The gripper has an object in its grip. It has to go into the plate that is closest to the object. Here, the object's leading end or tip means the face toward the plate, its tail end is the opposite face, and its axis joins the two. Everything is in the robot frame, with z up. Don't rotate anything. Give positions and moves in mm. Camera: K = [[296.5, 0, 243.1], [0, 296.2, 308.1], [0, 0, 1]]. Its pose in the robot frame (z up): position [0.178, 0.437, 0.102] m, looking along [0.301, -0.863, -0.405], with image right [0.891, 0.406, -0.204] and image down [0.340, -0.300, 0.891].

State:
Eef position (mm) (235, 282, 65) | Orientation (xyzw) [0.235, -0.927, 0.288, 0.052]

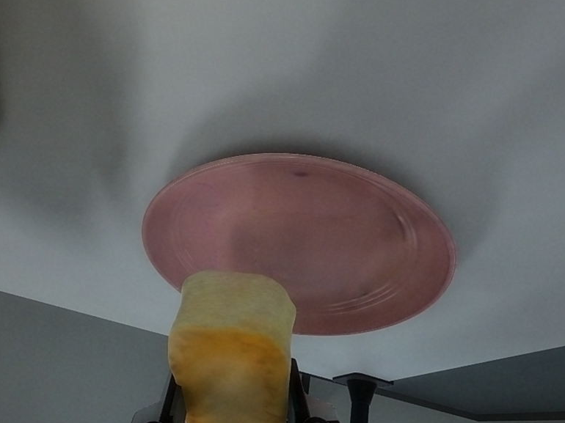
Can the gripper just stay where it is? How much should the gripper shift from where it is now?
(0, 0, 0)
